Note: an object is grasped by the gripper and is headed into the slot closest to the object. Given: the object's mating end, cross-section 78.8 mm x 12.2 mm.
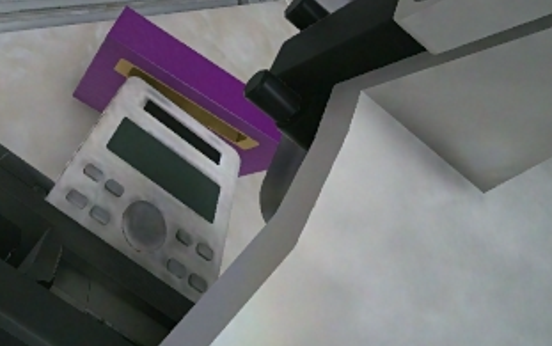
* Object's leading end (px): (182, 119)
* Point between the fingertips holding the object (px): (124, 255)
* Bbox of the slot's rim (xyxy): [125, 66, 248, 143]
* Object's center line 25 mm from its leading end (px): (170, 149)
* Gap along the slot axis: 8.4 mm
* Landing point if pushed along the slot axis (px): (187, 107)
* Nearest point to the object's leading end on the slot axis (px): (182, 118)

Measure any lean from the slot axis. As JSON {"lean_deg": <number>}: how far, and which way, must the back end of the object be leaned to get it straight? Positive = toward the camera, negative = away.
{"lean_deg": -20}

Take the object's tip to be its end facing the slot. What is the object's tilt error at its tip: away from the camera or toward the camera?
The tip is off by 20° away from the camera.

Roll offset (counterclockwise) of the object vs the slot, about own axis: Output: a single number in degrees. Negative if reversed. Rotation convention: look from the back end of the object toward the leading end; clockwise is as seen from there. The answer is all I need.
0

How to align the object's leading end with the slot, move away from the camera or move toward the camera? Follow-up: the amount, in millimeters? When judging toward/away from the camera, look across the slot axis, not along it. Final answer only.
0.4 mm toward

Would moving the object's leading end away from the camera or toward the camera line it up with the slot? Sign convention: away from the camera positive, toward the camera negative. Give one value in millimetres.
-0.4

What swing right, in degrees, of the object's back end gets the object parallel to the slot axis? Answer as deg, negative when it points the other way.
0
